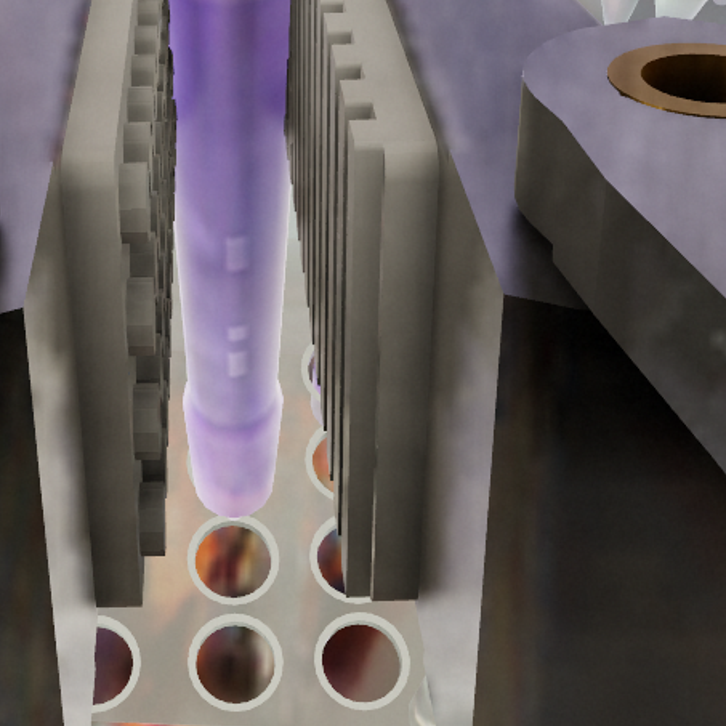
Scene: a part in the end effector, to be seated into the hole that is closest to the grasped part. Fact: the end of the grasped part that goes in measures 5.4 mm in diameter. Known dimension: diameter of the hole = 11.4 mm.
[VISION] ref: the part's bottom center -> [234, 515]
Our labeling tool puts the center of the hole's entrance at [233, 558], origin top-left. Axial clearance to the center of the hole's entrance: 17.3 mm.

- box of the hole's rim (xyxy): [194, 520, 271, 597]
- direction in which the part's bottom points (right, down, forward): [0.03, 0.48, 0.88]
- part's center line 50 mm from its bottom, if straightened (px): [237, 387]
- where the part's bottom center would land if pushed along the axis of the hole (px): [233, 548]
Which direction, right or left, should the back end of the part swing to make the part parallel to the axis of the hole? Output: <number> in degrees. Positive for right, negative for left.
+1
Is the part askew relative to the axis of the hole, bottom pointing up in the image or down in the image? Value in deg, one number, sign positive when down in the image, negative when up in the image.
+1
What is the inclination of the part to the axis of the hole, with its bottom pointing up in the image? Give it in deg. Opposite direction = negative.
-1
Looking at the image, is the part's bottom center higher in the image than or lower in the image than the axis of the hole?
higher
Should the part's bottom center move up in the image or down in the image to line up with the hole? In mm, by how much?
down, 1.5 mm
